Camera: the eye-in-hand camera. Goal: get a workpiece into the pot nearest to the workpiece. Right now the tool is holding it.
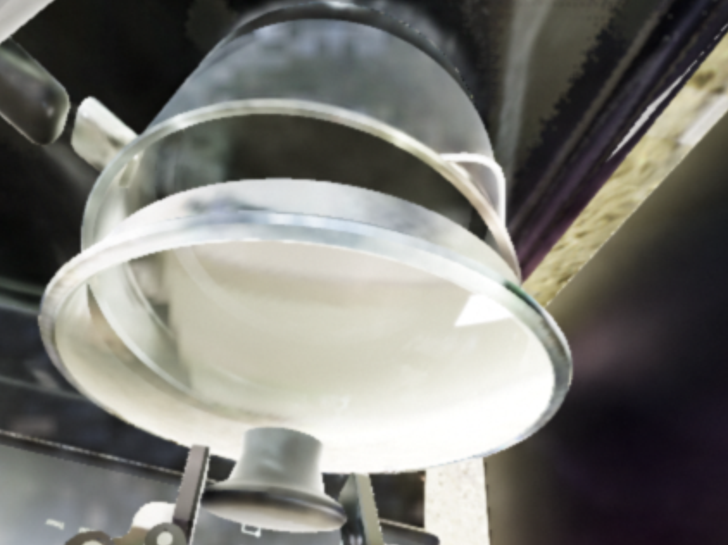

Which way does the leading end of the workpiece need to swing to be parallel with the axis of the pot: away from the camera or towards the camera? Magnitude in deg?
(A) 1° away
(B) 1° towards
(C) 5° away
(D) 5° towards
C
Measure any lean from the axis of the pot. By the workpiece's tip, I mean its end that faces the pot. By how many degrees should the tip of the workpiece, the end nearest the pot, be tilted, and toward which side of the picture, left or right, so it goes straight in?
5° to the right
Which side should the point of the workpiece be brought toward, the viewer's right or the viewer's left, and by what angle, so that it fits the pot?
The viewer's right, 5°
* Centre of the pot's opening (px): x=284, y=338
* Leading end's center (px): x=296, y=364
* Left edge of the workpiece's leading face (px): x=96, y=329
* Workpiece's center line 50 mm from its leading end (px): x=283, y=463
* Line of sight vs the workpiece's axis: 59°
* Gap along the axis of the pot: 13.8 mm
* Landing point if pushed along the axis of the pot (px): x=301, y=342
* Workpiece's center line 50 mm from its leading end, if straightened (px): x=274, y=458
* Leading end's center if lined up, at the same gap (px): x=278, y=360
